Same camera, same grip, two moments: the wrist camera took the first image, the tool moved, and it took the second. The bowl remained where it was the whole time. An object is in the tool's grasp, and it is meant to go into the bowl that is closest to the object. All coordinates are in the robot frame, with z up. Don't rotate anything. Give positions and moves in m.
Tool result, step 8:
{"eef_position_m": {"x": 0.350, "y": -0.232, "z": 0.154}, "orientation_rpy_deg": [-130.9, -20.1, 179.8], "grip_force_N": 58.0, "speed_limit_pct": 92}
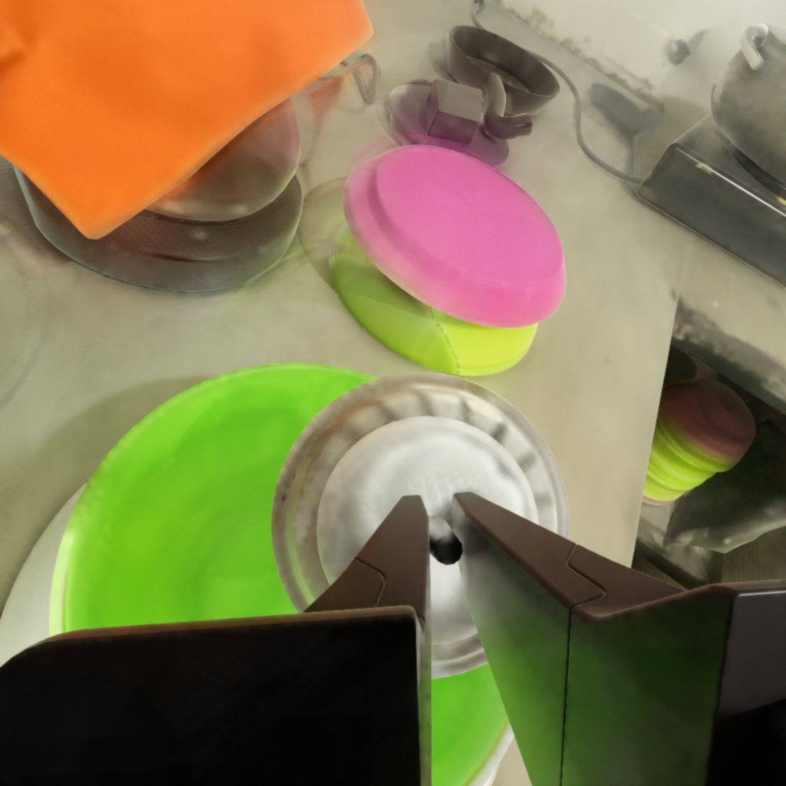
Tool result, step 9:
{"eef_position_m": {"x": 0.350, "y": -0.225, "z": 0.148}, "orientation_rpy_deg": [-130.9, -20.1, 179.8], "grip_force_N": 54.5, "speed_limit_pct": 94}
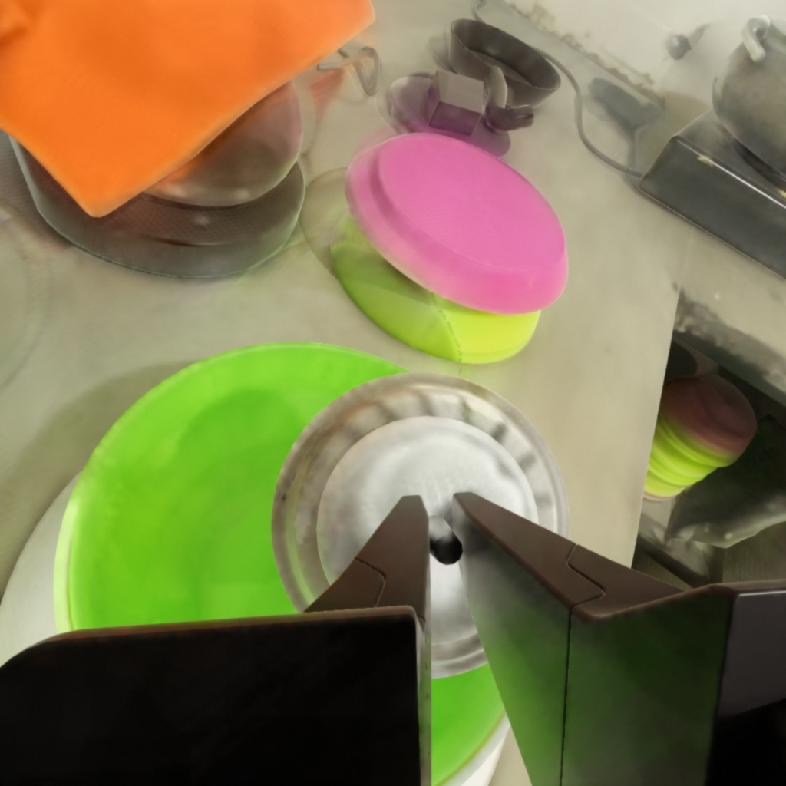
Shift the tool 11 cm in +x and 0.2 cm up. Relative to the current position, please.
{"x": 0.110, "y": 0.000, "z": 0.002}

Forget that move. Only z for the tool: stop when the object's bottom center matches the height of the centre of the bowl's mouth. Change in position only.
{"x": 0.000, "y": 0.000, "z": -0.038}

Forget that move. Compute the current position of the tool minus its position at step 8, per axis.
{"x": 0.000, "y": 0.007, "z": -0.006}

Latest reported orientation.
[-130.9, -20.1, 179.8]
